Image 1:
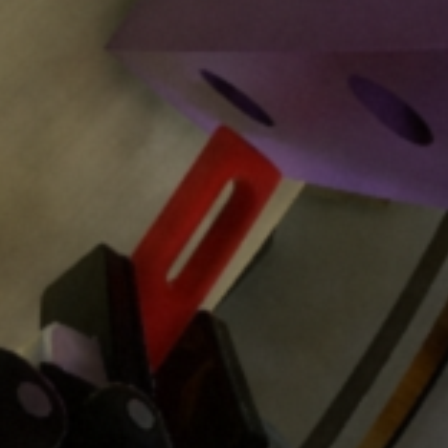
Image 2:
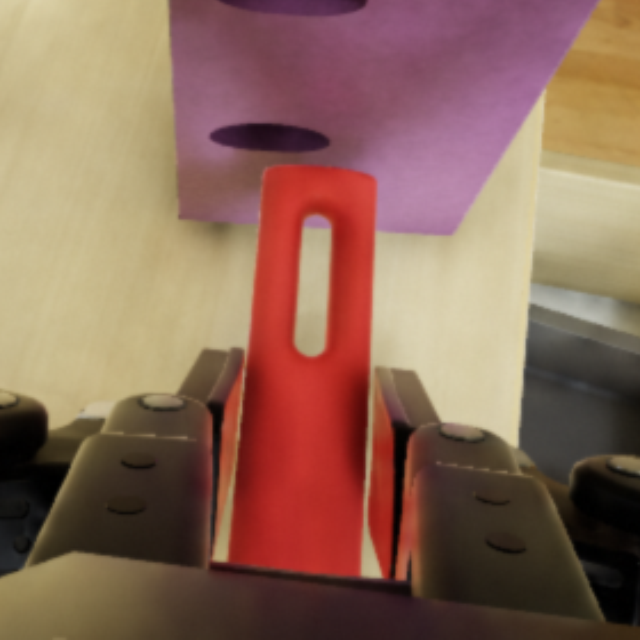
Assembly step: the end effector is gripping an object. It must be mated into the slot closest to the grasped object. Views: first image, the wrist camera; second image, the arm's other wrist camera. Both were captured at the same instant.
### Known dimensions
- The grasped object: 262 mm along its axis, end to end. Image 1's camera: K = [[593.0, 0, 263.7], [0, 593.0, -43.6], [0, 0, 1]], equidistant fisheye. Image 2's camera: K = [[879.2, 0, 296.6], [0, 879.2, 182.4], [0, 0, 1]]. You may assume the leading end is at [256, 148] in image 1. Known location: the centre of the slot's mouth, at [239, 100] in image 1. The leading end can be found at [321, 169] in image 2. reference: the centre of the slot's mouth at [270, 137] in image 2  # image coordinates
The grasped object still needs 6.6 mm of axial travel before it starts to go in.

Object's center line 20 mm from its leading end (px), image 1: [207, 222]
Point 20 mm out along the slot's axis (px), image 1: [194, 177]
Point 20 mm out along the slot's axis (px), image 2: [266, 232]
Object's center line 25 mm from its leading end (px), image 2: [311, 296]
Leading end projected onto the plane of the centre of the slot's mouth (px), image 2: [322, 139]
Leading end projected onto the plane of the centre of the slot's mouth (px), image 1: [269, 123]

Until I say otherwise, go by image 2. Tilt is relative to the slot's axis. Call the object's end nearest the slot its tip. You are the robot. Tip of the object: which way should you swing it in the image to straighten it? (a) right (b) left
b

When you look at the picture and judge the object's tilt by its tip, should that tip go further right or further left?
The tip should go further left.

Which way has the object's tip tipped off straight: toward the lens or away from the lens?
Toward the lens, by 2.2°.

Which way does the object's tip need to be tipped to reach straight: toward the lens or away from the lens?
Away from the lens, by 2.2°.

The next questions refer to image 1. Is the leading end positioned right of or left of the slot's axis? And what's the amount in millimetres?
Right, 8.5 mm
